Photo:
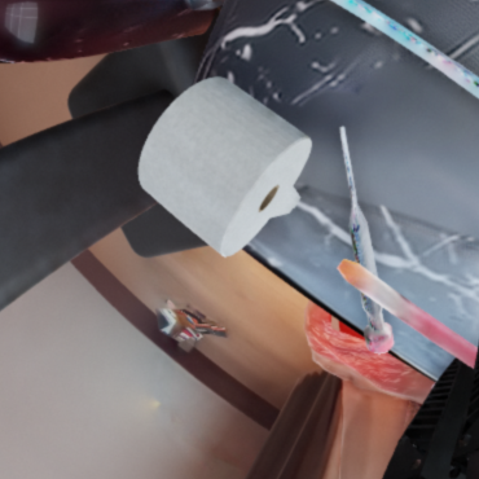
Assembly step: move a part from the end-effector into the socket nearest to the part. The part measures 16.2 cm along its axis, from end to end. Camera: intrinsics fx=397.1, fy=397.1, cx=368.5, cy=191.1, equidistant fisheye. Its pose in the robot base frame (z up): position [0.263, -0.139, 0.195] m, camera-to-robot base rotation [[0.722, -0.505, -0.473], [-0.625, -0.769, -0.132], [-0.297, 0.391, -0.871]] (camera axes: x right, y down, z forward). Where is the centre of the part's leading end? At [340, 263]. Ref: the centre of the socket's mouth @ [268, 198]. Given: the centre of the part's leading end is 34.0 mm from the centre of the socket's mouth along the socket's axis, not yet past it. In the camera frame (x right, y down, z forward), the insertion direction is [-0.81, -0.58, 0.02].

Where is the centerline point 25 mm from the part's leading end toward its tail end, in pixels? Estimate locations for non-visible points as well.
[398, 305]
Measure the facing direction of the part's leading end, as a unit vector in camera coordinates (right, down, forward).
[-0.80, -0.60, 0.01]
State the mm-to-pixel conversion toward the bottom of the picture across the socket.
2.8
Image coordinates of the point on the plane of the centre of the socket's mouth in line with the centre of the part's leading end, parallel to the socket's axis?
[262, 206]
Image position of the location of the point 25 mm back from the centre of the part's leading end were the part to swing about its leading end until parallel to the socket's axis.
[399, 303]
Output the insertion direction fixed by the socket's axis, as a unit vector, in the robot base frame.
[-0.30, 0.95, 0.00]
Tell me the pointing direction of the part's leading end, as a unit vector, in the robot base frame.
[-0.28, 0.96, -0.01]
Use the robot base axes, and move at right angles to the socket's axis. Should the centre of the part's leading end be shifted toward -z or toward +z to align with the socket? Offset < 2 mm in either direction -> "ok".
-z
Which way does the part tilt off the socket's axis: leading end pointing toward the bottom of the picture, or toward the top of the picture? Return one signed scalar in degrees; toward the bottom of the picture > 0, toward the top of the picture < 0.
-1
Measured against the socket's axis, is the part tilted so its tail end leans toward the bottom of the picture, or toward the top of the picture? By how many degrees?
1° down
